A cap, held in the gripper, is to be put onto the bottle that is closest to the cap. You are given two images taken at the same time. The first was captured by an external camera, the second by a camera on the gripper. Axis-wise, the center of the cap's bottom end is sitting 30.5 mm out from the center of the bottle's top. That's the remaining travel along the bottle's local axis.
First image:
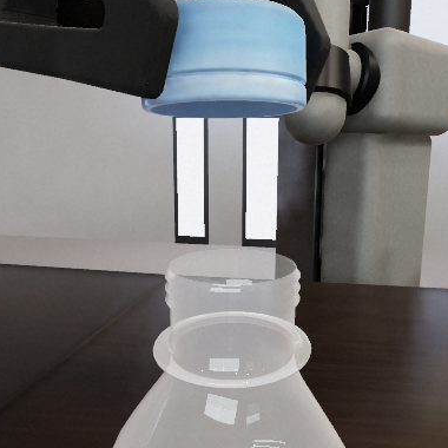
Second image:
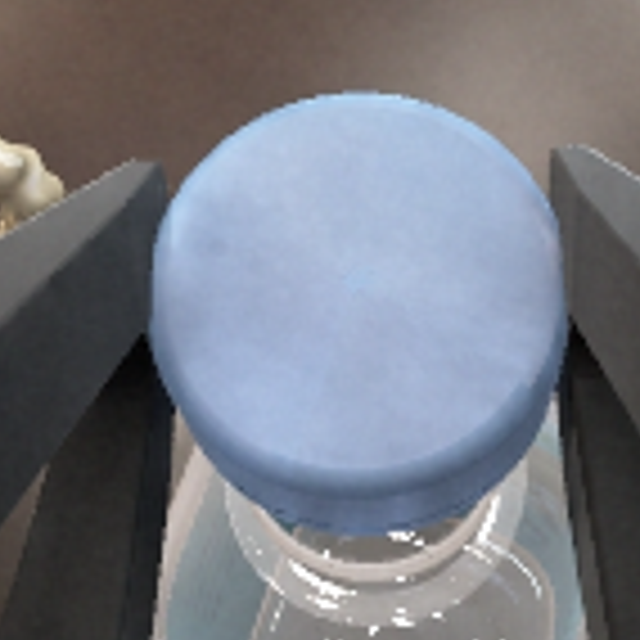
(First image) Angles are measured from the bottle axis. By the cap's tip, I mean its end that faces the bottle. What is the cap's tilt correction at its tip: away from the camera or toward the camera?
The tip needs 2.3° away from the camera.
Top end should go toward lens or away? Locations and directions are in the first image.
toward
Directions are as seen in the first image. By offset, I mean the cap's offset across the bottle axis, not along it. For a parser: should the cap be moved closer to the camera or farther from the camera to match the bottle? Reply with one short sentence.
It should be moved closer to the camera.
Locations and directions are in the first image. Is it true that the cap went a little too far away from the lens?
Yes
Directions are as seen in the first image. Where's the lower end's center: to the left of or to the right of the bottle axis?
Left
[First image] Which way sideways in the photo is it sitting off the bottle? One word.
left
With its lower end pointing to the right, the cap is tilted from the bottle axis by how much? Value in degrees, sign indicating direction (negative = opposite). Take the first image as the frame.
1.5
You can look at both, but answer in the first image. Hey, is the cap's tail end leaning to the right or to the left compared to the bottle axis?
Left
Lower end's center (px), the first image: (224, 110)
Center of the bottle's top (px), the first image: (233, 267)
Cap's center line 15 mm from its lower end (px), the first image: (222, 27)
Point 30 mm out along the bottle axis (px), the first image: (233, 113)
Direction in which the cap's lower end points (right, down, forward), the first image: [0.02, 0.99, 0.14]
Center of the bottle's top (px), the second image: (368, 428)
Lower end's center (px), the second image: (365, 343)
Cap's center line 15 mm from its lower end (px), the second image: (357, 283)
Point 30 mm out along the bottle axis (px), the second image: (355, 323)
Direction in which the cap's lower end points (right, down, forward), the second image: [0.05, 0.39, 0.92]
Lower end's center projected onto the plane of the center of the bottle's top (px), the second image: (377, 447)
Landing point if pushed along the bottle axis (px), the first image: (224, 265)
